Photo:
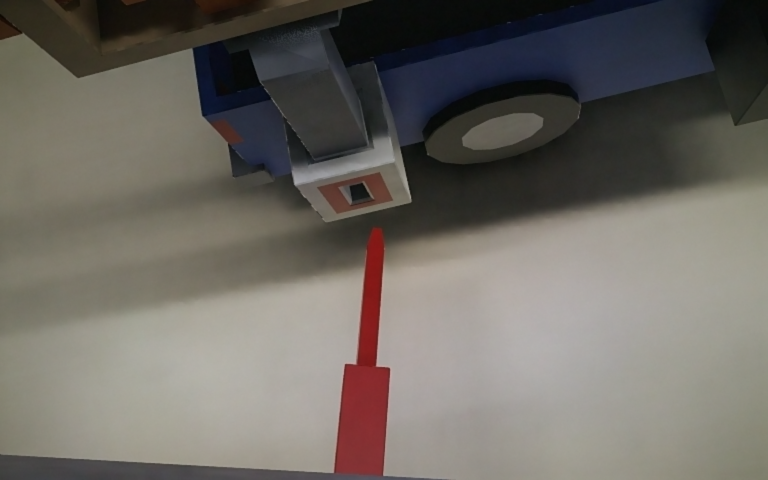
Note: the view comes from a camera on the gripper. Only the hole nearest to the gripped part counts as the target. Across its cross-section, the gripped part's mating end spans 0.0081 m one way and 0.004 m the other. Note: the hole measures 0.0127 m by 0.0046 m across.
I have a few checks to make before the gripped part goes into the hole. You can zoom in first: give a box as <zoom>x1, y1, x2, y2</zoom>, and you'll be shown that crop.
<zoom>280, 130, 490, 340</zoom>
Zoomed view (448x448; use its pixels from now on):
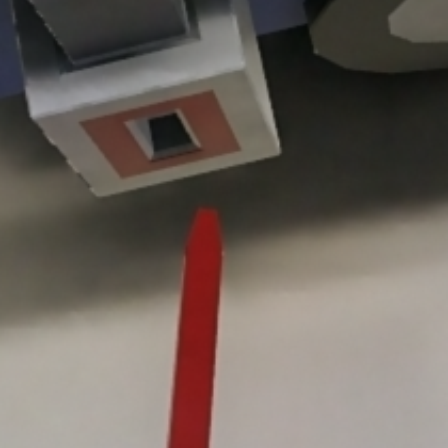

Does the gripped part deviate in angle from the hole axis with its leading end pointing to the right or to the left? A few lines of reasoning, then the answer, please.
Leading end at (205, 221)
20 mm back along its center line: (191, 389)
If it were straight, that would be at (240, 398)
The difference has a component of 46.0 px to the left
At about 9.51 px/mm, that's 46.0 / 9.51 = 4.8 mm
Its back end leans asin(4.8 / 20) = 14° that way, so its leading end points to the right
Answer: right

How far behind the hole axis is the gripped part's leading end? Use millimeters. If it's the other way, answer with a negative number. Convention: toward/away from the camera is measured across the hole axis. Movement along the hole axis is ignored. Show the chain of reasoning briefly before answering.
Leading end at (205, 221), hole at (163, 135)
Gap along the axis ≈ 8.1 mm
Pushed straight in, it lands at (192, 151)
Its miss has a component of 21.2 px away from the viewer
Scale that way ≈ 2.87 px/mm
Offset = 21.2 / 2.87 = 7.4 mm
Answer: 7.4

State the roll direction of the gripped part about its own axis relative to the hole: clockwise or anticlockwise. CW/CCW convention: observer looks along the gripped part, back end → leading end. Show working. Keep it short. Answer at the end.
Across its leading end, its midline runs from (194, 220) to (216, 222)
Matched to the hole, that would run from (194, 221) to (216, 220)
So it's rolled about 14° clockwise
Answer: clockwise

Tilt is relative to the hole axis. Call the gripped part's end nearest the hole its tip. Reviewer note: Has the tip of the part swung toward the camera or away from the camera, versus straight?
The tip has swung 14° away from the camera.

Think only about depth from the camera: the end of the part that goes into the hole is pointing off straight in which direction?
Away from the camera

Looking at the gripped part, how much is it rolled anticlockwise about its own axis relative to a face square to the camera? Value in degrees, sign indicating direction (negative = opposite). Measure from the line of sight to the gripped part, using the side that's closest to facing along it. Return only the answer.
-2
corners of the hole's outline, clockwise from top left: (129, 122), (176, 111), (196, 148), (152, 158)
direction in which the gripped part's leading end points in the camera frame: [0.07, -0.88, 0.48]
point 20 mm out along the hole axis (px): (198, 316)
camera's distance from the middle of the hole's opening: 17.6 cm
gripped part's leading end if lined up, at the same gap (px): (177, 207)
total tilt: 20°
